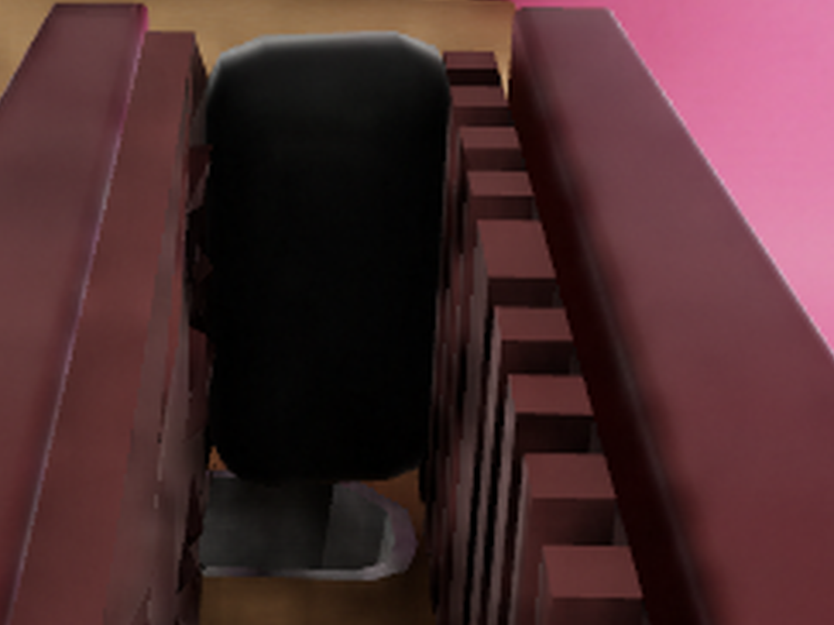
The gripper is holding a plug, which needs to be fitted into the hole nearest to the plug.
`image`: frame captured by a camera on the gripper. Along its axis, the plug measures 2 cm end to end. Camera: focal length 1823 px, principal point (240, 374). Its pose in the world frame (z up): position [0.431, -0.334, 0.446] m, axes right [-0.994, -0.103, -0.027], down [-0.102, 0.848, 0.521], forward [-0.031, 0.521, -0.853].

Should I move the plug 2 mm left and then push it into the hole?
No. Swing the plug's rear end 6° right, pivoting on its leading end. Then make that move, and push it straight in.

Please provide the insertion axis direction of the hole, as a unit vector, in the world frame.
[0.00, 1.00, 0.00]

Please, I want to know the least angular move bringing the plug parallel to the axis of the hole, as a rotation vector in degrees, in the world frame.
[0, 0, -6]

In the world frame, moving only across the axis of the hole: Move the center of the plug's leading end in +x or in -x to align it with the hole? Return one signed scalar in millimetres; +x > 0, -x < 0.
+2

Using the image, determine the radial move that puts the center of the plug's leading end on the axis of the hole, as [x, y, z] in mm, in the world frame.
[1.7, 0.0, 0.2]
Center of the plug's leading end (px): (320, 465)
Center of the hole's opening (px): (274, 522)
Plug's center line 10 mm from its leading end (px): (326, 265)
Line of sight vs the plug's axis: 56°
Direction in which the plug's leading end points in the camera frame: [0.00, 0.85, 0.52]
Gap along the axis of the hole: 3 mm
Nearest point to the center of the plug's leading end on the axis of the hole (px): (282, 463)
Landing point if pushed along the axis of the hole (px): (311, 523)
